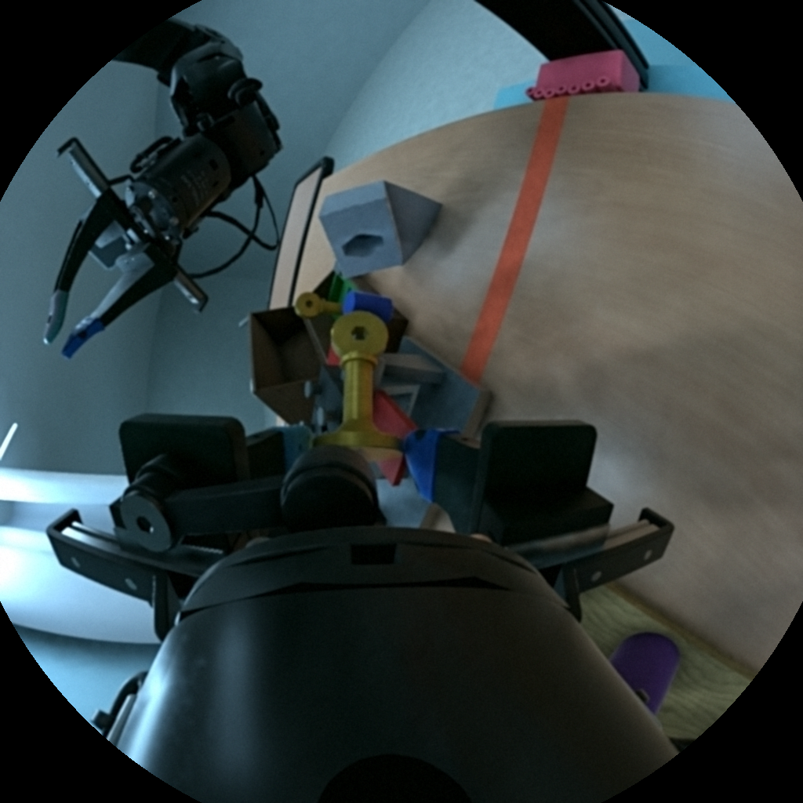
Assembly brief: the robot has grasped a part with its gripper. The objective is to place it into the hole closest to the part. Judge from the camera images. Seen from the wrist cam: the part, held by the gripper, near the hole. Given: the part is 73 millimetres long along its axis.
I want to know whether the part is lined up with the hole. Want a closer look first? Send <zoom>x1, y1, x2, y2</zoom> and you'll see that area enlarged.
<zoom>150, 210, 530, 590</zoom>
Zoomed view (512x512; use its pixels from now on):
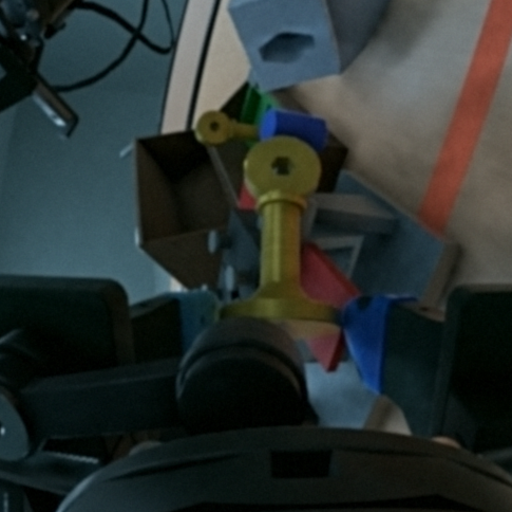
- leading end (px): (283, 141)
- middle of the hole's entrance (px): (287, 48)
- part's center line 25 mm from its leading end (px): (281, 197)
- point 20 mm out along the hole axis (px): (286, 67)
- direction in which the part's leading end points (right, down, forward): [-0.04, -0.94, 0.33]
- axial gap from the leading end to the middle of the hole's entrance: 76.1 mm
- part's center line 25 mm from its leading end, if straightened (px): (282, 188)
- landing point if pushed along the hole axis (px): (286, 48)
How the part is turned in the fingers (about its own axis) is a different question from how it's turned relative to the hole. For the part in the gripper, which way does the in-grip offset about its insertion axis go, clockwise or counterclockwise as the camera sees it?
clockwise
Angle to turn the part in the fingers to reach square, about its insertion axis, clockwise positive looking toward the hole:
-3°
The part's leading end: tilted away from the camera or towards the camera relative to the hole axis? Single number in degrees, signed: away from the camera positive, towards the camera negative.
-13
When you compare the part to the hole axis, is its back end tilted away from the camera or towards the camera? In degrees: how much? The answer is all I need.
13° away
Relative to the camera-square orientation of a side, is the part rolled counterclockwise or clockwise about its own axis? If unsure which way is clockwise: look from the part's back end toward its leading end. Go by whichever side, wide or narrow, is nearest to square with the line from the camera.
clockwise
